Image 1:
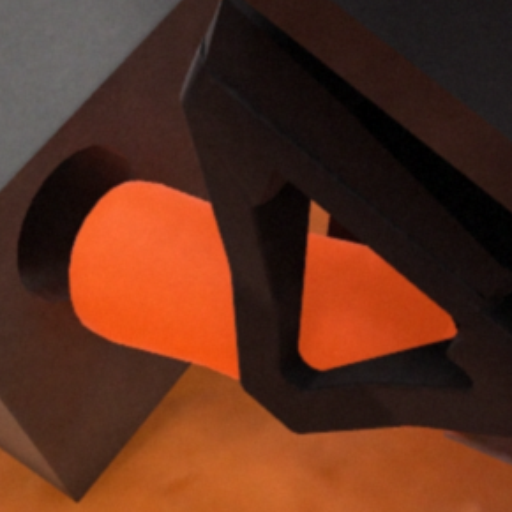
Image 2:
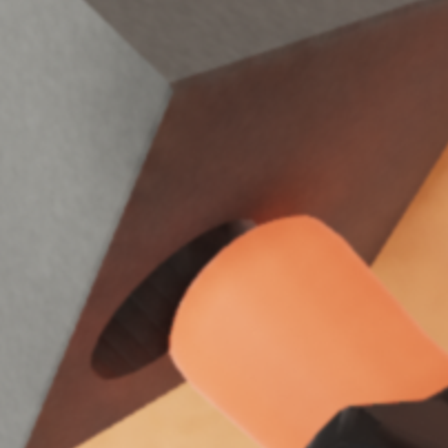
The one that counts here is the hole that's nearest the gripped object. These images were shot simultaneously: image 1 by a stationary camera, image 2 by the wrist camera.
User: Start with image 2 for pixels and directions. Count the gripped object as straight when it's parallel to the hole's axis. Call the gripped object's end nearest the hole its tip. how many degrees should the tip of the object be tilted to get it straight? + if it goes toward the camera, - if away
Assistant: +8.9°
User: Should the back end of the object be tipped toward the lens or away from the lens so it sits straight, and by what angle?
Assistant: Away from the lens, 8.9°
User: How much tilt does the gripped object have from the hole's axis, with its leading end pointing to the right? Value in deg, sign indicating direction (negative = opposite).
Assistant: 0.1
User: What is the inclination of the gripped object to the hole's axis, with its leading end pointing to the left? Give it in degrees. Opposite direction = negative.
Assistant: -0.1
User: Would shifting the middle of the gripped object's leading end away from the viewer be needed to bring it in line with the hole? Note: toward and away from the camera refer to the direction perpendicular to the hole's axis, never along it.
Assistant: no
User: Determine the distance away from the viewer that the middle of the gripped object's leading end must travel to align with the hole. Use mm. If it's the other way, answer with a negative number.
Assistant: -5
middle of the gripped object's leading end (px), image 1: [113, 255]
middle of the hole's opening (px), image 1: [79, 225]
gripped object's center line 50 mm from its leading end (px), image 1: [322, 323]
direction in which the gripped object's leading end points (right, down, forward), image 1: [-0.79, -0.28, 0.55]
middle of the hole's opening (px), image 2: [178, 300]
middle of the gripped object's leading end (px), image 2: [242, 286]
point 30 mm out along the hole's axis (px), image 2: [307, 432]
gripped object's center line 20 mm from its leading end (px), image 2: [323, 366]
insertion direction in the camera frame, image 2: [-0.71, -0.68, 0.19]
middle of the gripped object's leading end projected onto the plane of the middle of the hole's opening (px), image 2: [225, 269]
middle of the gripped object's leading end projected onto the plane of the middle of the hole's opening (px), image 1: [99, 248]
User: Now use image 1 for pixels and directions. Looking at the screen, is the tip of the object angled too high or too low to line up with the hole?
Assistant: Too low
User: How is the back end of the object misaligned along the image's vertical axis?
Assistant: Tilted up
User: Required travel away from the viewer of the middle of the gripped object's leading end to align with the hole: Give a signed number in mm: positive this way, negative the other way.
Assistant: -10
